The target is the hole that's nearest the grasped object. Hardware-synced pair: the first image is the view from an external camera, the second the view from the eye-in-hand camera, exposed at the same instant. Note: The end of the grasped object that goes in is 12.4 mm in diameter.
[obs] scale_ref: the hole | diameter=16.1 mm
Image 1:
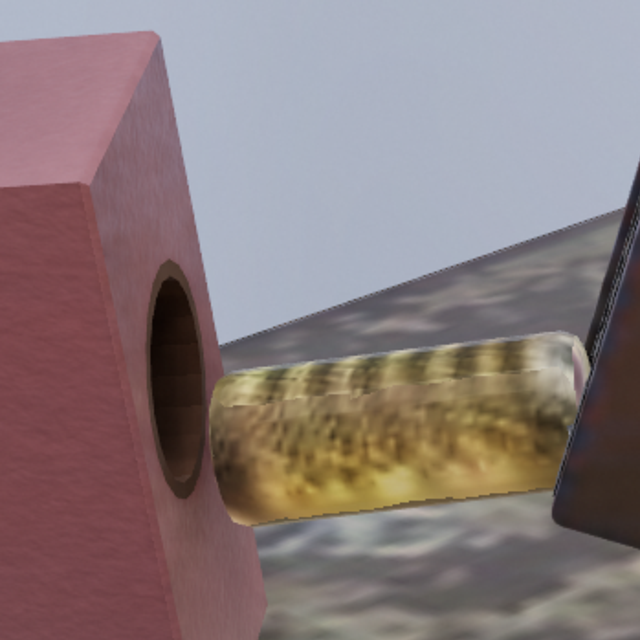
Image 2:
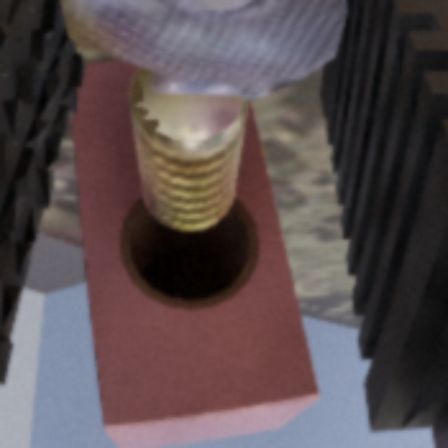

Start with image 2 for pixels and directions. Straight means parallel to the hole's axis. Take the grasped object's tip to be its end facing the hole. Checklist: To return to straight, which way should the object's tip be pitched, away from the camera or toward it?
The tip should be pitched 3° toward the camera.

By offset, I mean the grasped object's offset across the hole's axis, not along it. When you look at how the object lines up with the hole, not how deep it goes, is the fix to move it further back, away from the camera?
No

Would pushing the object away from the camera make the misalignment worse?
Yes
